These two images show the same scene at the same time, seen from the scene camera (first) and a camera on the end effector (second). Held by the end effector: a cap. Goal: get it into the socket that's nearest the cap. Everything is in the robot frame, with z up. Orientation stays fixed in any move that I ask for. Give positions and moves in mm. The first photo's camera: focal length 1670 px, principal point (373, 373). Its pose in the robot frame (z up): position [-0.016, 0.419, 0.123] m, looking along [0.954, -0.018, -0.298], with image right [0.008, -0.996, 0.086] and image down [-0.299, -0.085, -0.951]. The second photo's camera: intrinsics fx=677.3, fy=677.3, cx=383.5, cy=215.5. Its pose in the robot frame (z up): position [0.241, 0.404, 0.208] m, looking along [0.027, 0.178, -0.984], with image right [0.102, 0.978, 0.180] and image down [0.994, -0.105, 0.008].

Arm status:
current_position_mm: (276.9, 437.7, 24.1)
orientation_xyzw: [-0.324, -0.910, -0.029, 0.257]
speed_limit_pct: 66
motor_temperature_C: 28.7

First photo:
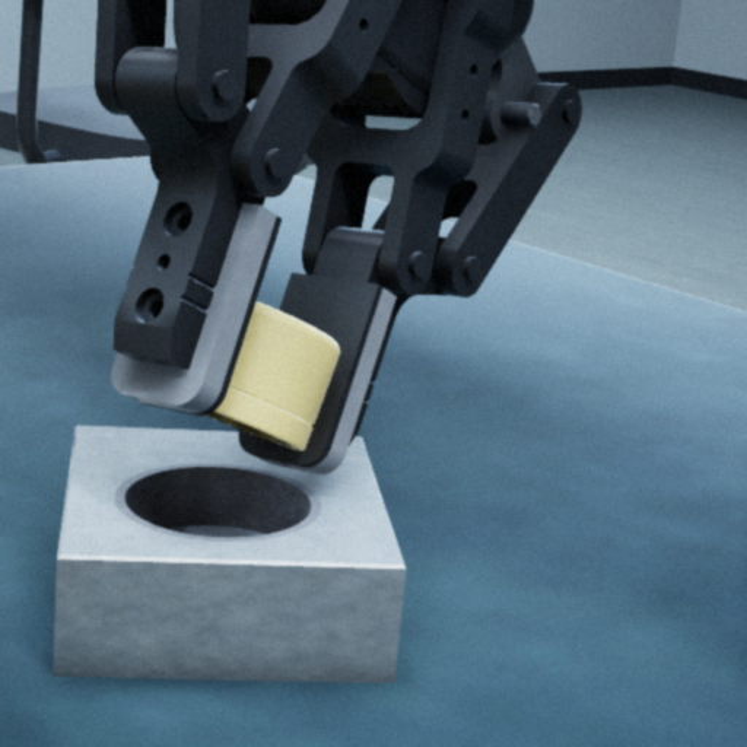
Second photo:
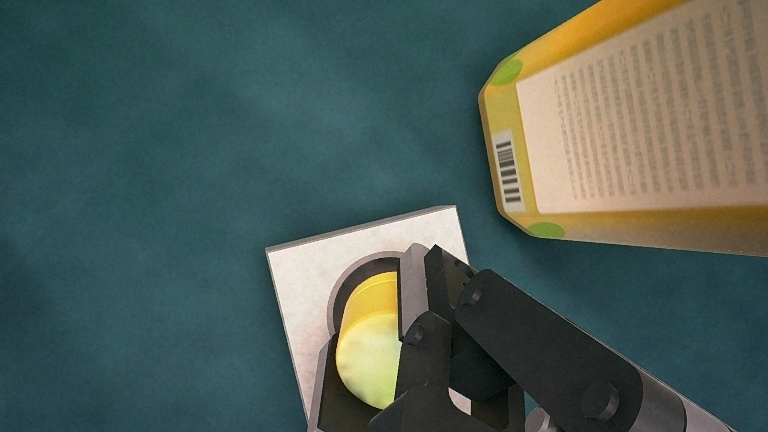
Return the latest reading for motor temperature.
28.7 C

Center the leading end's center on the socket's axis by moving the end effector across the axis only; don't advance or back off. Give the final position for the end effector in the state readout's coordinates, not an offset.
(277.5, 437.8, 24.1)

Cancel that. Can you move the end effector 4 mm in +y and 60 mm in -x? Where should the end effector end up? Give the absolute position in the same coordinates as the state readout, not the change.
(216.9, 441.7, 24.1)
